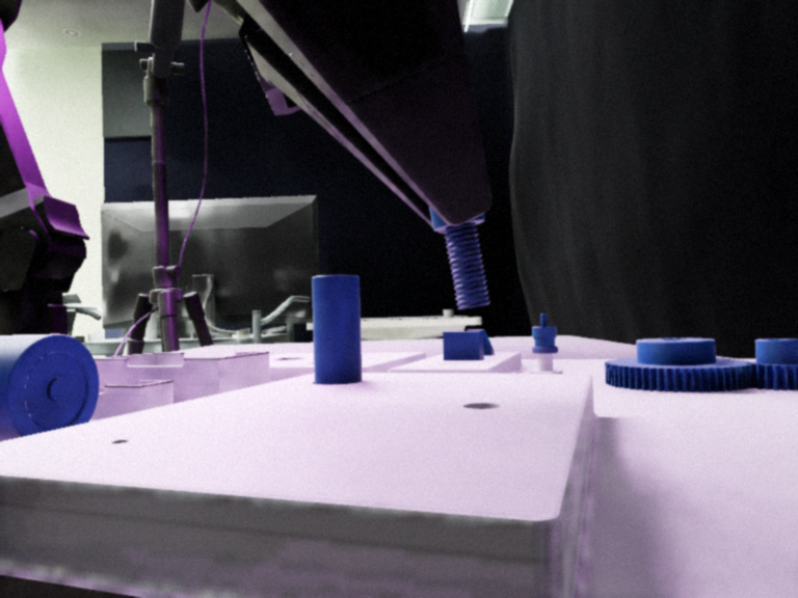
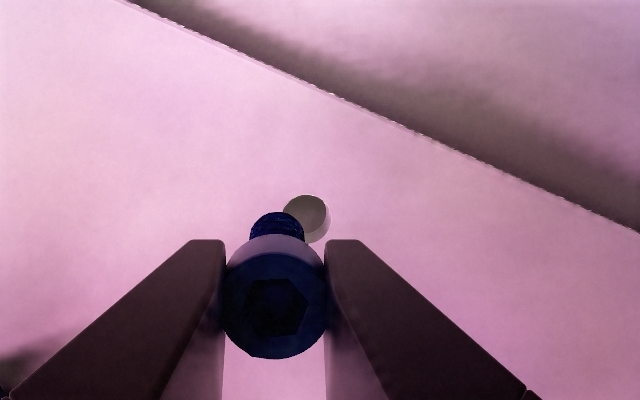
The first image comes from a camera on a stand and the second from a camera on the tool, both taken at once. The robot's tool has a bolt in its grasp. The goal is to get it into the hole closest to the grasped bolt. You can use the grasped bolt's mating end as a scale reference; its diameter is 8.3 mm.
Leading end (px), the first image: x=474, y=306
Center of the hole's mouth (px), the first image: x=482, y=405
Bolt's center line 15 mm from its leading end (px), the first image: x=463, y=247
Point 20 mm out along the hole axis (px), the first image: x=479, y=321
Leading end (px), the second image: x=277, y=237
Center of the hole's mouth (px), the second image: x=306, y=219
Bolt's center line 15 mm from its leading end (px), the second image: x=275, y=268
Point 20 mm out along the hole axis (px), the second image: x=309, y=232
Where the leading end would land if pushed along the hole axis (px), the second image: x=279, y=220
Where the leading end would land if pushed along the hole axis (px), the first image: x=477, y=402

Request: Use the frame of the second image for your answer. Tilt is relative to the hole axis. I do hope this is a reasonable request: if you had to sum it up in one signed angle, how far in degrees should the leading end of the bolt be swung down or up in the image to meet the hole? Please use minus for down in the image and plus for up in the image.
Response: -8°

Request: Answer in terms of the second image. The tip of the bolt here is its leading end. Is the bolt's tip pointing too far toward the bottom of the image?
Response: No
